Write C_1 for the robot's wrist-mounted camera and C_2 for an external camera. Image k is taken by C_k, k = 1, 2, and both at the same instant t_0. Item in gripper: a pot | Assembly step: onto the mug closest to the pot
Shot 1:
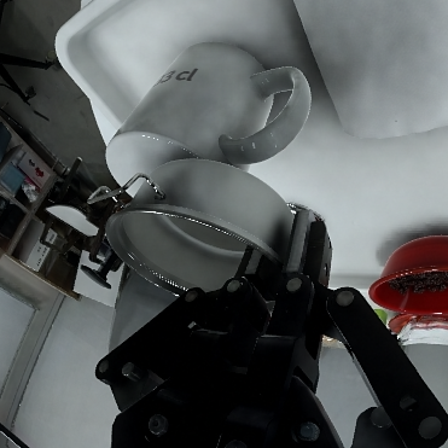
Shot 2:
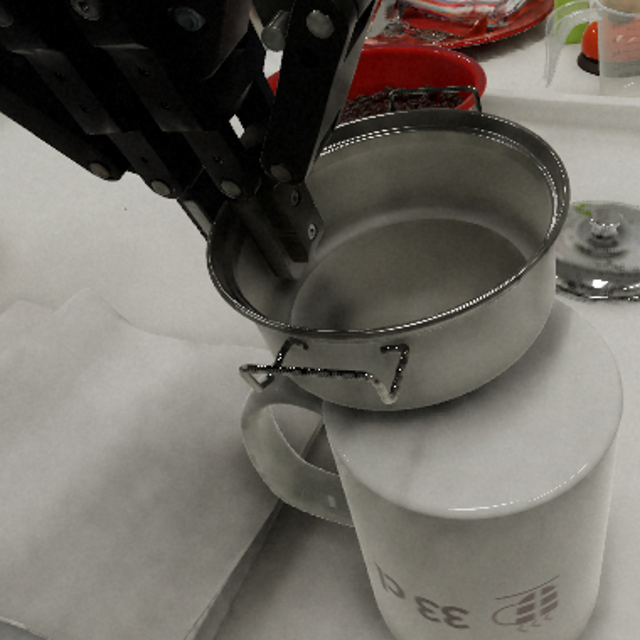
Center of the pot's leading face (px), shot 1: (219, 213)
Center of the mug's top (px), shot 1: (166, 186)
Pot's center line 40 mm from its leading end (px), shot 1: (194, 276)
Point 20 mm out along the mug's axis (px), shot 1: (151, 215)
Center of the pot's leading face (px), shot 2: (411, 297)
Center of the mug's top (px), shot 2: (469, 374)
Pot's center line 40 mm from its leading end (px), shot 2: (384, 194)
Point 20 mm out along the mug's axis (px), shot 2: (465, 322)
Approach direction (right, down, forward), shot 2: [0.08, 0.81, 0.58]
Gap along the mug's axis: 3.6 mm
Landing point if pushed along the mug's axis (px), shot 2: (412, 305)
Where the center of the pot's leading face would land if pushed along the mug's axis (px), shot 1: (221, 208)
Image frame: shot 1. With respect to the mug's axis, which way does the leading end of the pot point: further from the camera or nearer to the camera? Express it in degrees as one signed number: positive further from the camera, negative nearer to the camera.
+5.0
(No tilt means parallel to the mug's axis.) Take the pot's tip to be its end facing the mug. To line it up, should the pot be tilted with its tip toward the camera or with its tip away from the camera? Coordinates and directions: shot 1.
Tilt it 5.0° with its tip toward the camera.
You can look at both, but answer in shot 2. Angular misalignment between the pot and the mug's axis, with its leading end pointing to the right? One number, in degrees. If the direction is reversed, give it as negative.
+4.6
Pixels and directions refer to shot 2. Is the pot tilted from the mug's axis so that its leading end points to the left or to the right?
Right
